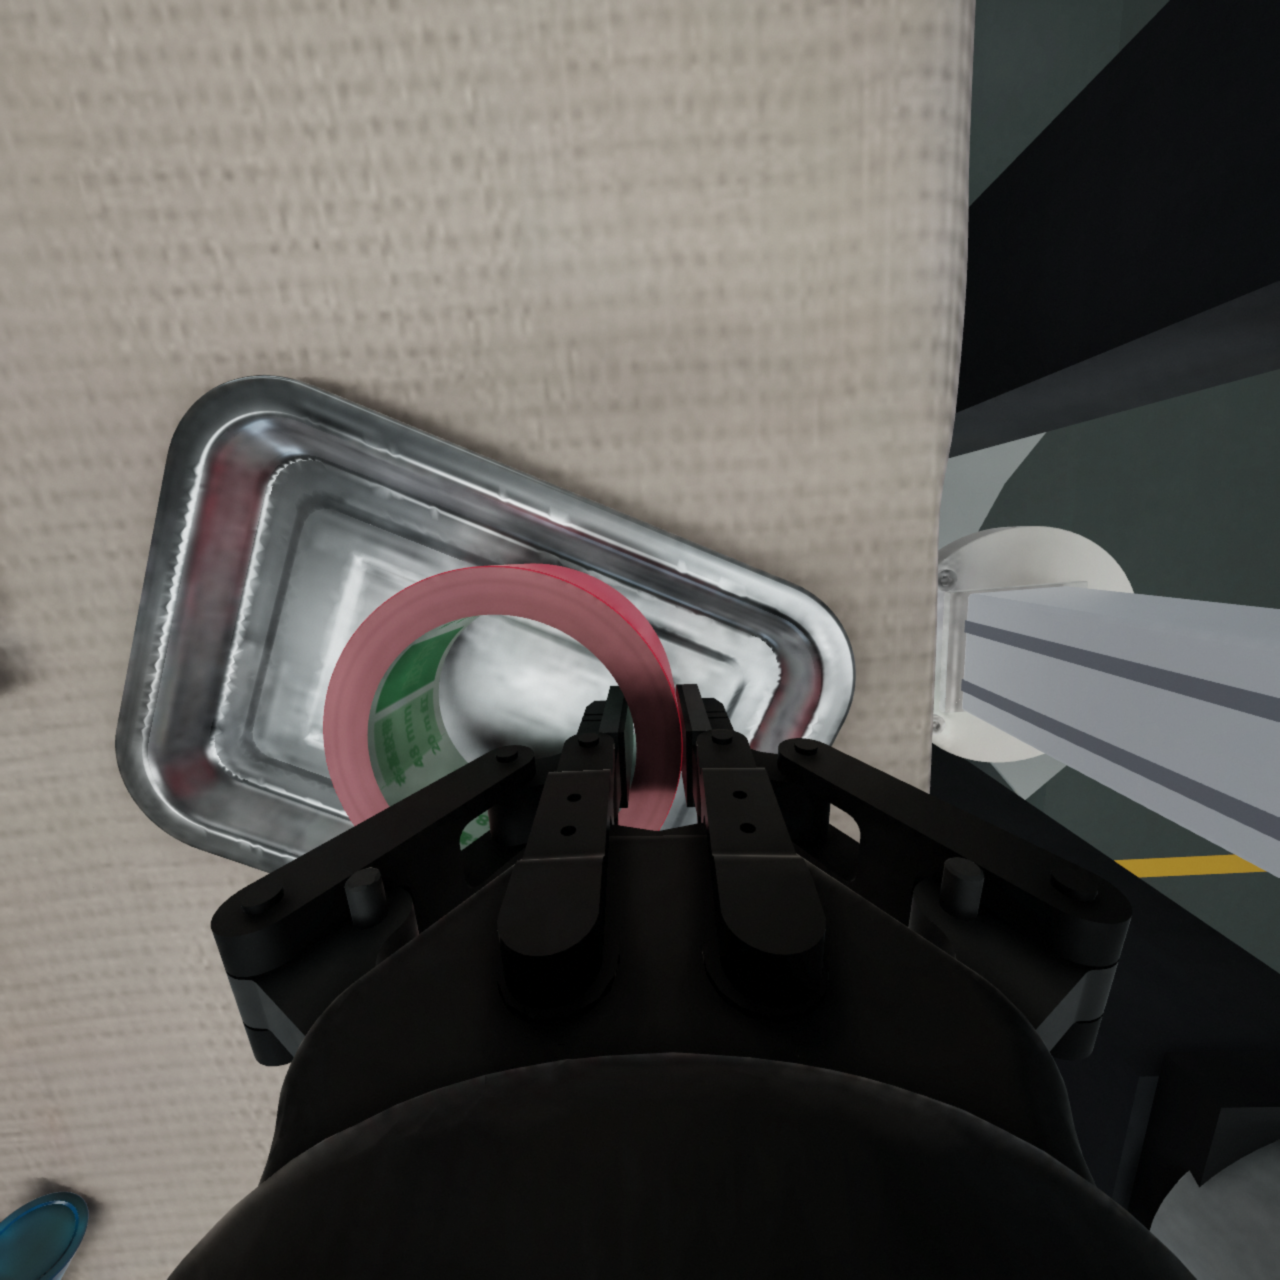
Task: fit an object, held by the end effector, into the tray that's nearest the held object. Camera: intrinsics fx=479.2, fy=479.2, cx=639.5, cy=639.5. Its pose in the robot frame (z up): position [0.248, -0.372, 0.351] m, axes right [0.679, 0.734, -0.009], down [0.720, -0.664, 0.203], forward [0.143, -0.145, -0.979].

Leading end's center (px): (539, 700)
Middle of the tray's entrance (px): (476, 726)
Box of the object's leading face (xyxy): [405, 563, 674, 825]
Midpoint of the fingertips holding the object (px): (654, 721)
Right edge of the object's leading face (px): (674, 701)
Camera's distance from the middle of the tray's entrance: 19.7 cm
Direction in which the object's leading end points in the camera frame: [0.02, -0.17, 0.99]
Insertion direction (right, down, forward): [0.01, -0.20, 0.98]
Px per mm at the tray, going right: 2.6
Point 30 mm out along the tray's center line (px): (444, 761)
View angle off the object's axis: 21°
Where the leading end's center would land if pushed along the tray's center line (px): (540, 698)

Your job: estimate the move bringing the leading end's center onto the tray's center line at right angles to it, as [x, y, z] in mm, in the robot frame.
[-8.9, -26.1, 0.0]

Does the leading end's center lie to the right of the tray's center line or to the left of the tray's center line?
Right

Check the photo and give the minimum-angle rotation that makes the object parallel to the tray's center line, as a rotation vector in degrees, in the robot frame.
[1, 2, 0]

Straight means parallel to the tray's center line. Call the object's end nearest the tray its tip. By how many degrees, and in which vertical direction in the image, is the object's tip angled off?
2° down

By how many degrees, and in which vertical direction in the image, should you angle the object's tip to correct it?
2° up

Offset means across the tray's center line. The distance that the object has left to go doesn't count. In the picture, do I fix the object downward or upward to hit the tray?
Fix it downward in the picture.

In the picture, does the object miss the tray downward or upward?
It misses upward in the picture.

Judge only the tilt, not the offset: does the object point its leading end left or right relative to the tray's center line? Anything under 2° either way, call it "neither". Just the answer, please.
neither
